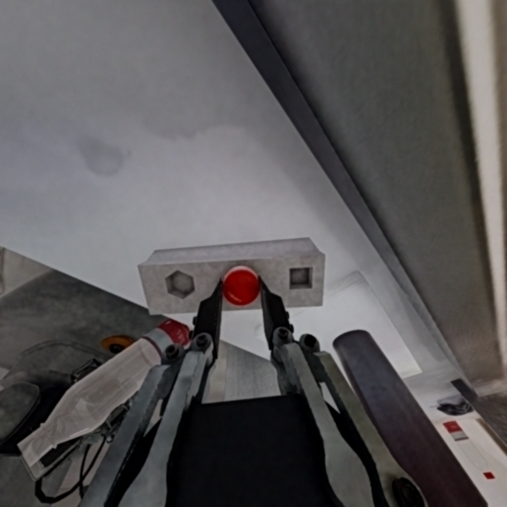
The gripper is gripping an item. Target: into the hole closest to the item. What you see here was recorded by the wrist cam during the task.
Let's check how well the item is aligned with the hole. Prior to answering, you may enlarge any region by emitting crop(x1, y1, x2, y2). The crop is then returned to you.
crop(200, 250, 300, 350)
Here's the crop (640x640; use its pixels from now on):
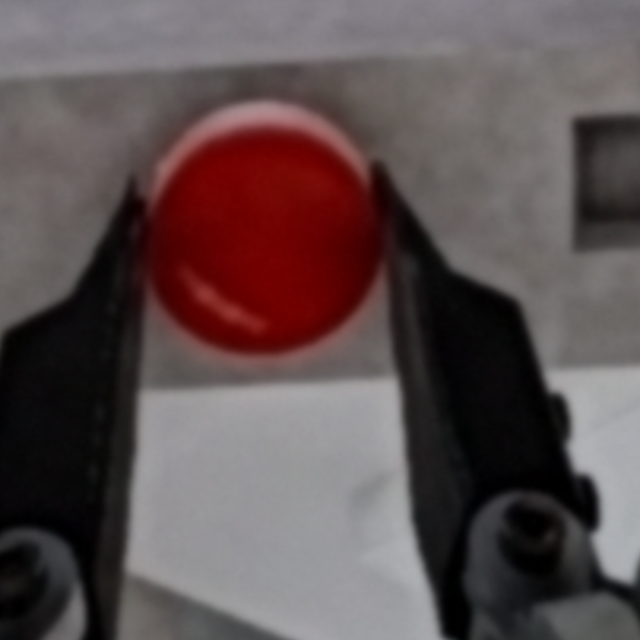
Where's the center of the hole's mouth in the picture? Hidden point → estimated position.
(257, 203)
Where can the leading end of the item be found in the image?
(262, 203)
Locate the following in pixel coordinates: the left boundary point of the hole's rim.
(153, 185)
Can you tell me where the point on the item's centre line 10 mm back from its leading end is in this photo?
(264, 233)
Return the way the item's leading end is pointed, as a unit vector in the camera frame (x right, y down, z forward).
[-0.10, -0.24, 0.97]
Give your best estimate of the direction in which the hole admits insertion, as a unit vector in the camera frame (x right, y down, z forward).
[0.00, -0.25, 0.97]
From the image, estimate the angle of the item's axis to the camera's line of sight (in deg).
24
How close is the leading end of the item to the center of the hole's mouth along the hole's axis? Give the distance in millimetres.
13.4 mm
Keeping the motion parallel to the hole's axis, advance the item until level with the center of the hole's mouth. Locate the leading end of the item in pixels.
(269, 167)
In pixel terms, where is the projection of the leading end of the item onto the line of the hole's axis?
(249, 241)
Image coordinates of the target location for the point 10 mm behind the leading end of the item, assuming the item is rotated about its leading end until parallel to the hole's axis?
(257, 234)
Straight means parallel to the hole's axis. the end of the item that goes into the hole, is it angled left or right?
left
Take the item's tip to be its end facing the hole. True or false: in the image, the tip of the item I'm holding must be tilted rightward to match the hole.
True
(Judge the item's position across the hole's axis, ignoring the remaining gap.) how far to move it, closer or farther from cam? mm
farther, 6.4 mm
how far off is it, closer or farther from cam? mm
closer, 6.4 mm
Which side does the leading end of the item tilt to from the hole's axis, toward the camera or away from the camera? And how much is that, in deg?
2° away
